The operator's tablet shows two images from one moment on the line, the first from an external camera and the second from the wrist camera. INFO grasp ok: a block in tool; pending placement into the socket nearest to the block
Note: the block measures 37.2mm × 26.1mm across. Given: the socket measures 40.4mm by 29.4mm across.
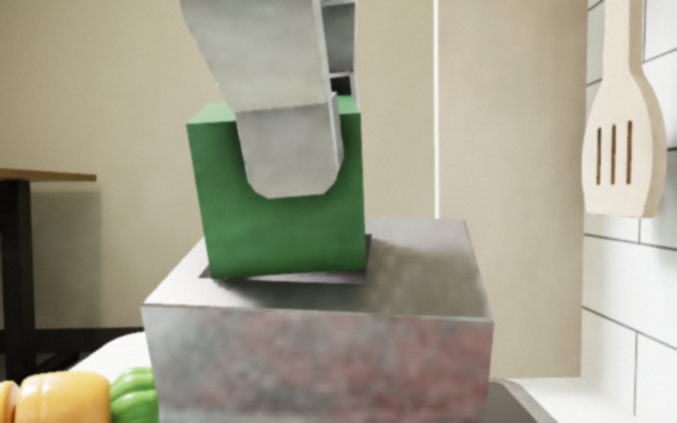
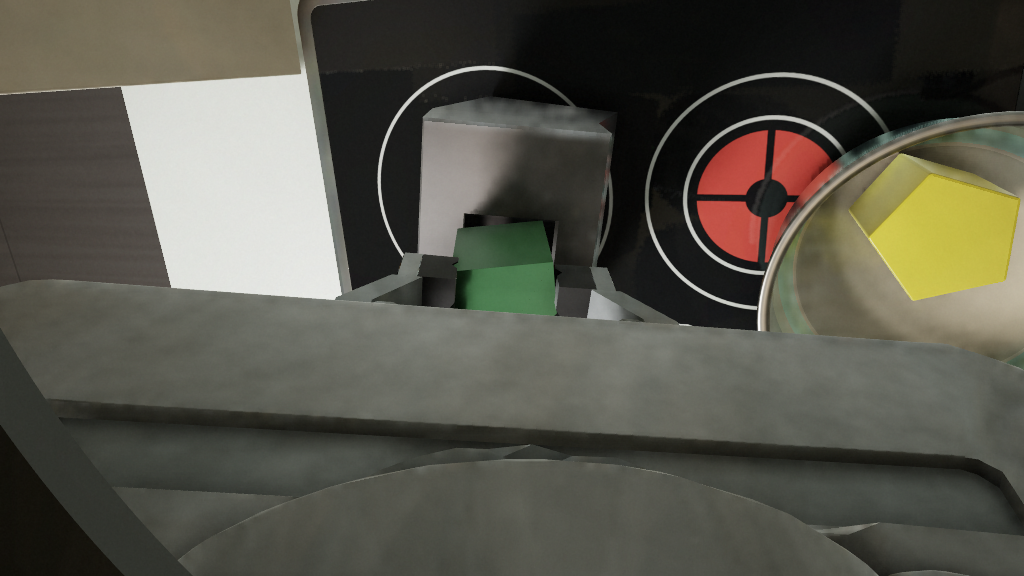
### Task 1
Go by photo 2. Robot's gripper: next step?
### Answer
Twist the block 10.2° clockwise, as seen from its tail end. Then guide it straight in.

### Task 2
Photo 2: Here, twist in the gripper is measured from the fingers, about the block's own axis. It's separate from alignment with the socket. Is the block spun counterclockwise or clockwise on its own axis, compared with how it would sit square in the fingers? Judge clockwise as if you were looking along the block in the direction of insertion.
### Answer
counterclockwise
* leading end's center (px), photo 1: [290, 250]
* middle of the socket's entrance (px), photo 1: [292, 254]
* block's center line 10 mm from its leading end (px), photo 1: [287, 215]
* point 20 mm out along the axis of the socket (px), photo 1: [287, 181]
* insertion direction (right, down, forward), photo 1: [0.03, 0.93, 0.36]
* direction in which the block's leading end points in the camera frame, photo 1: [0.05, 0.93, 0.37]
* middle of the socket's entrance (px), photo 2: [505, 278]
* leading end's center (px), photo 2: [505, 280]
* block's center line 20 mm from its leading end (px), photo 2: [506, 306]
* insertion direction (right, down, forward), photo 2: [-0.01, -0.35, 0.94]
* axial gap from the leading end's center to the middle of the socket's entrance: 1.1 mm
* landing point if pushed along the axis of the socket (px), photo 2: [505, 279]
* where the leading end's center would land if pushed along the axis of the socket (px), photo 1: [291, 254]
